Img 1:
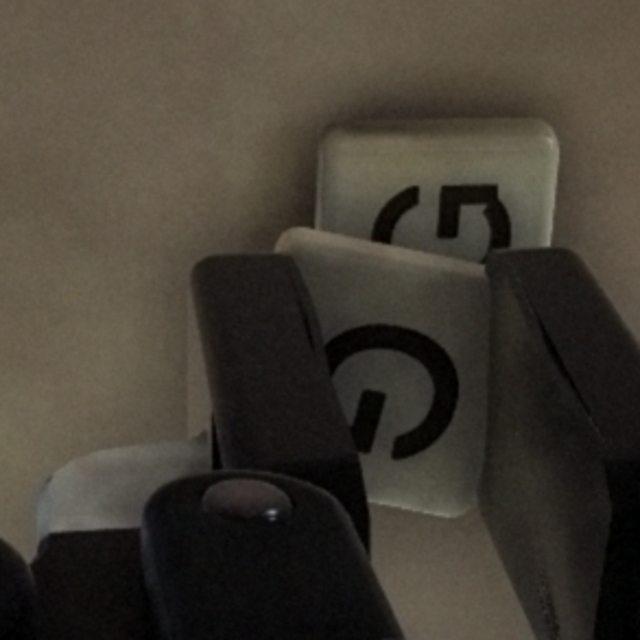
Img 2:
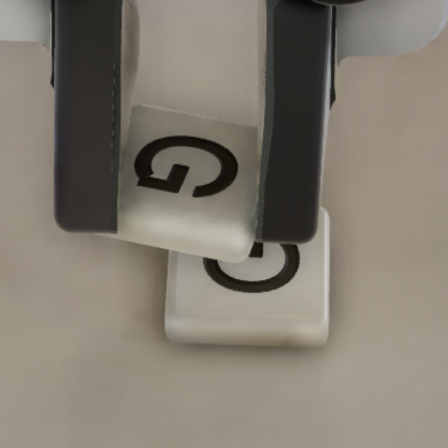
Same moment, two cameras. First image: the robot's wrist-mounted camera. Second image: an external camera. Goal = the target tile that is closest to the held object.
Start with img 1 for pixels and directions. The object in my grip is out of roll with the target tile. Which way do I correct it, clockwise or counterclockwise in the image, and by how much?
Counterclockwise, by 13.6°.

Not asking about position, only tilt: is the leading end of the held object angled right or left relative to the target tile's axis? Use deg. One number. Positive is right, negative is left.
-4.3

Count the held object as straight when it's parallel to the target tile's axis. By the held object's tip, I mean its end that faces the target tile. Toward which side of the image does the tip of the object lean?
Left

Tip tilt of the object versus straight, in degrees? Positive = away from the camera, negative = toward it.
+9.1°

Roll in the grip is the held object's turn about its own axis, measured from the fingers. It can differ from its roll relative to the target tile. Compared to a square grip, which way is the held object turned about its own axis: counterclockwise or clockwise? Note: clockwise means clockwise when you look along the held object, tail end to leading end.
clockwise
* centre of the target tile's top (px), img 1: [437, 244]
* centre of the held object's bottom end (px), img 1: [370, 363]
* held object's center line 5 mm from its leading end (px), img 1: [381, 385]
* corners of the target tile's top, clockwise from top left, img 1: [324, 139], [564, 135], [544, 345], [314, 349]
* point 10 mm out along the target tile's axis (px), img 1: [457, 301]
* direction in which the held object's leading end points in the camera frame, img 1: [-0.03, -0.30, 0.95]
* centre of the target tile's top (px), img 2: [248, 261]
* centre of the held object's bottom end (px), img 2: [185, 197]
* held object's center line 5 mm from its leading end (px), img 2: [186, 163]
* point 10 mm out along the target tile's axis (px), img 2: [249, 207]
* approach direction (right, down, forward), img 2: [0.05, 0.67, 0.74]
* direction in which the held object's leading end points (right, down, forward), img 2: [0.01, 0.79, 0.62]
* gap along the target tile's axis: 14.7 mm
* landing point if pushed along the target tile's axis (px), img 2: [185, 276]
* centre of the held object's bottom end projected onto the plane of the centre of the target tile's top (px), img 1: [346, 275]

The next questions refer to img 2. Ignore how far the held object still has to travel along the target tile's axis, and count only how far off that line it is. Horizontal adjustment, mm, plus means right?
7.5 mm

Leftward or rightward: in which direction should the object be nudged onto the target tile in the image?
Rightward
